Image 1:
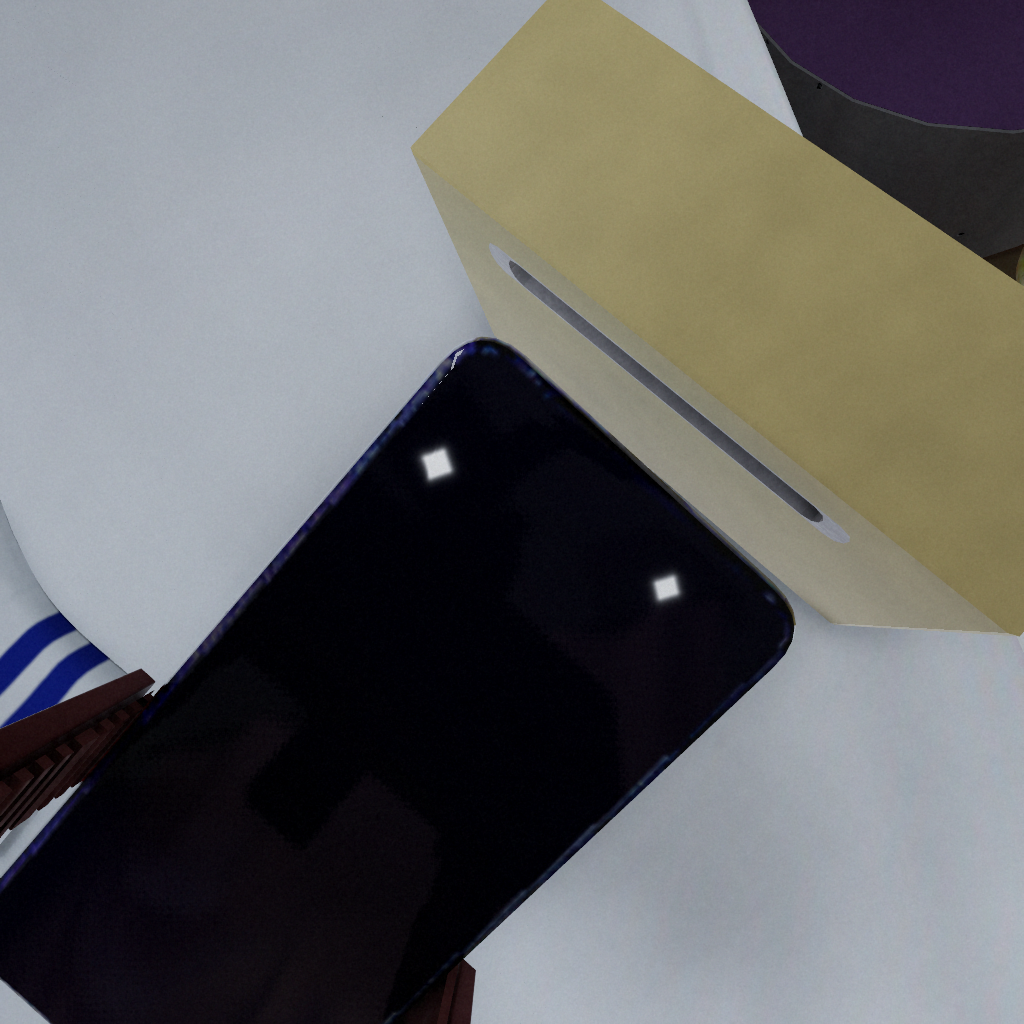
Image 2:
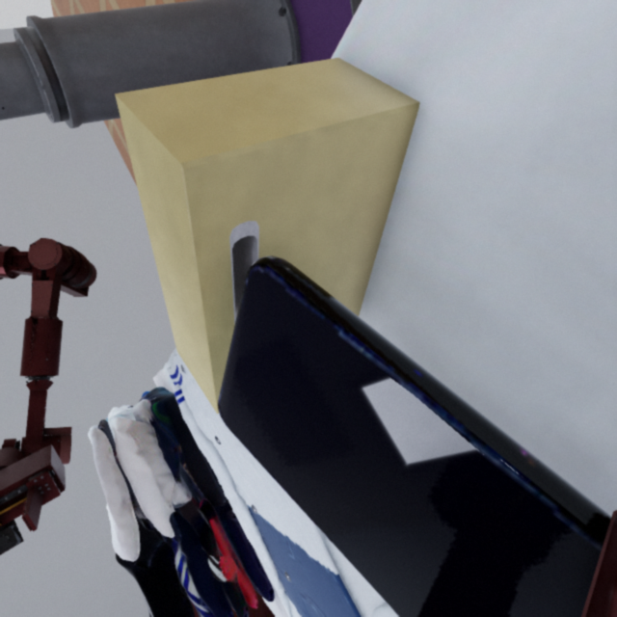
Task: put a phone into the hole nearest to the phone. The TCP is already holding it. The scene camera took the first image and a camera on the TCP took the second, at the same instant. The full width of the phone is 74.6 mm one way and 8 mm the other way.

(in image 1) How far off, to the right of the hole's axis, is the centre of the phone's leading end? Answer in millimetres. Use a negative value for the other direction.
9.2
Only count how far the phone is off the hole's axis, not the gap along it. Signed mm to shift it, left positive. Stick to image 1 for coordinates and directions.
9.2 mm
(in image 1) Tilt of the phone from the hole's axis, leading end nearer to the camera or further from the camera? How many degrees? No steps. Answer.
nearer, 9°
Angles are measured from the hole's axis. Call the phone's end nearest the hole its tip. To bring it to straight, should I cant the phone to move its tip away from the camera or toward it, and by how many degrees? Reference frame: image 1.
Tip away from the camera, 9°
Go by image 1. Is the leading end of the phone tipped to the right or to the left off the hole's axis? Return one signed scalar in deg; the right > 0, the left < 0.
1
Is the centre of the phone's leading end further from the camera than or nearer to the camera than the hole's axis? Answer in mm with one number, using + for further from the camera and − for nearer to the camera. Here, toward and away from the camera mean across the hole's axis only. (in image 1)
-14.1
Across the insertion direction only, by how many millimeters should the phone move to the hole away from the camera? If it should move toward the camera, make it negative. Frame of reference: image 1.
+14.1 mm
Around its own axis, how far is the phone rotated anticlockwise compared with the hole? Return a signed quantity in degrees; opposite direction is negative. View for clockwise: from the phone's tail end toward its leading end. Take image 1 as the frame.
-13
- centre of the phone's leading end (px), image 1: (650, 469)
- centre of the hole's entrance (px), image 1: (655, 386)
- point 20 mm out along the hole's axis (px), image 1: (582, 465)
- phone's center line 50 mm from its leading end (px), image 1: (450, 678)
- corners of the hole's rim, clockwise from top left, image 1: (506, 255), (828, 518), (813, 524), (513, 277)
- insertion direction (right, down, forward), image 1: [0.68, -0.73, 0.00]
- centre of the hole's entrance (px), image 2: (246, 317)
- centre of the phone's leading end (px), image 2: (235, 340)
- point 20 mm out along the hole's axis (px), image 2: (276, 354)
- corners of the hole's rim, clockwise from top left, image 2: (231, 241), (257, 232), (256, 367), (239, 377)
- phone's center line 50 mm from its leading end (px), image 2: (353, 454)
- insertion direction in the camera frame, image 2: [-0.59, -0.64, 0.49]
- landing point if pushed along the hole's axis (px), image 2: (213, 311)
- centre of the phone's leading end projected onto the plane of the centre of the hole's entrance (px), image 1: (711, 403)
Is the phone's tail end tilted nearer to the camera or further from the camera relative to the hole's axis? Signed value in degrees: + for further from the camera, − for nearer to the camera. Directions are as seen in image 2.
5
